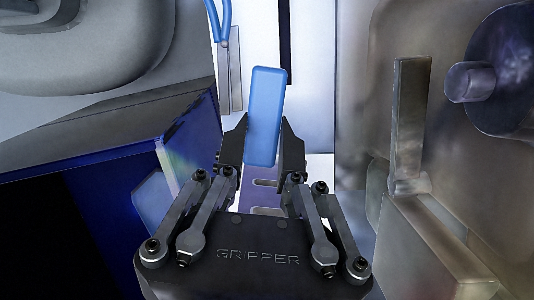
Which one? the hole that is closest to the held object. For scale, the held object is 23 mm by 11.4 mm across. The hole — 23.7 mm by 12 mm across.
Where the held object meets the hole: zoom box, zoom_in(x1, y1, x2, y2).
zoom_in(140, 10, 380, 250)
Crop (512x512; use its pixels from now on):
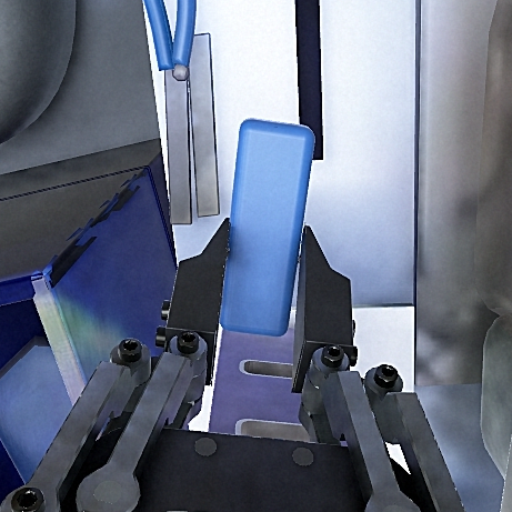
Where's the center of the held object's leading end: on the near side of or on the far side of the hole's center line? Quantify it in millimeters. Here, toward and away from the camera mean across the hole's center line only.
9 mm to the far side
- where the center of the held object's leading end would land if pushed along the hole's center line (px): [242, 414]
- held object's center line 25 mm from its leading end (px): [262, 259]
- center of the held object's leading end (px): [252, 331]
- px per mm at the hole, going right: 3.0
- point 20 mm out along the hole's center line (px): [283, 378]
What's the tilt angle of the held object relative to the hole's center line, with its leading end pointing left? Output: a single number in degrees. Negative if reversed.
0
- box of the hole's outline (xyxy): [240, 420, 310, 444]
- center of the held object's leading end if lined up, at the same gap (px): [287, 346]
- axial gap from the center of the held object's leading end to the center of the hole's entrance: 32 mm
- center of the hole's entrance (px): [275, 432]
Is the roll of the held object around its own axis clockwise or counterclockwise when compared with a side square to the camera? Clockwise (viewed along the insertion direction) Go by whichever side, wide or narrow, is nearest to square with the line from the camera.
counterclockwise
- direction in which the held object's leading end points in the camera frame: [-0.13, 0.94, 0.33]
